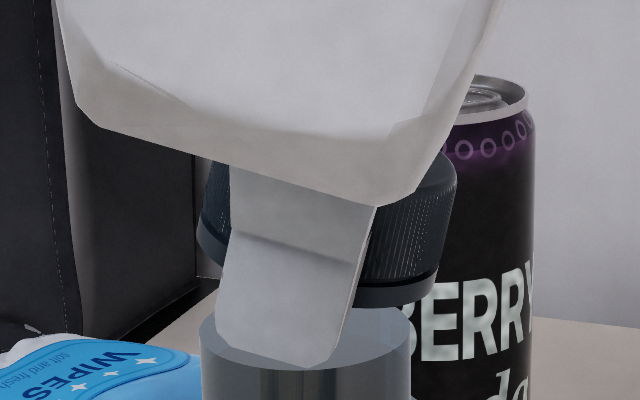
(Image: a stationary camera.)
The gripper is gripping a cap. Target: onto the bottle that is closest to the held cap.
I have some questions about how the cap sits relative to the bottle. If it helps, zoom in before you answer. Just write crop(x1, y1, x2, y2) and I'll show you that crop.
crop(110, 40, 470, 400)
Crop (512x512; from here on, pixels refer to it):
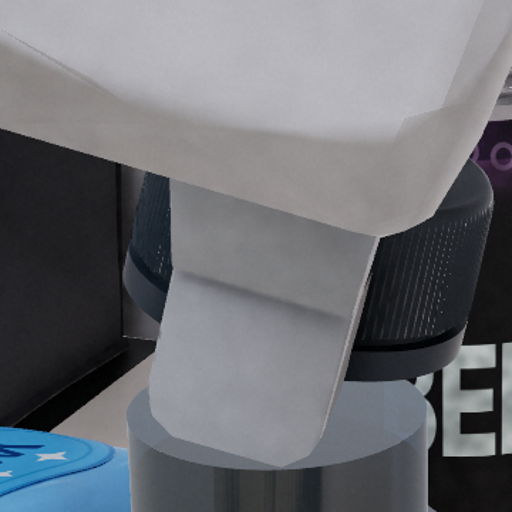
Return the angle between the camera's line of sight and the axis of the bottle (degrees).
68
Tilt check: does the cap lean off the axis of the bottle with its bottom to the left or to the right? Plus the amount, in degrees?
13 deg left
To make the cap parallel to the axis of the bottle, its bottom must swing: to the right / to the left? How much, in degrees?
13 deg right
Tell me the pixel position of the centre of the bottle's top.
[276, 408]
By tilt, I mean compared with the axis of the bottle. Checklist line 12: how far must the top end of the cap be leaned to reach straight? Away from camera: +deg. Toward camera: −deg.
3°
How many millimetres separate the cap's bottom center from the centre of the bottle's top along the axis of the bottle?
7.3 mm
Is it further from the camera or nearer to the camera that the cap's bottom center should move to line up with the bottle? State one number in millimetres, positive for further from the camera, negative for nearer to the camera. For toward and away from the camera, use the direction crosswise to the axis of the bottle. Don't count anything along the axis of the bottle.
-13.0
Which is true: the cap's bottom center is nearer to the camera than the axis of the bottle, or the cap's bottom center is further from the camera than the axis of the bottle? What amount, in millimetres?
13.0 mm further
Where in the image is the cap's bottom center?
[293, 304]
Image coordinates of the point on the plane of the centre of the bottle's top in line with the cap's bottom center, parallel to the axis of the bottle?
[294, 364]
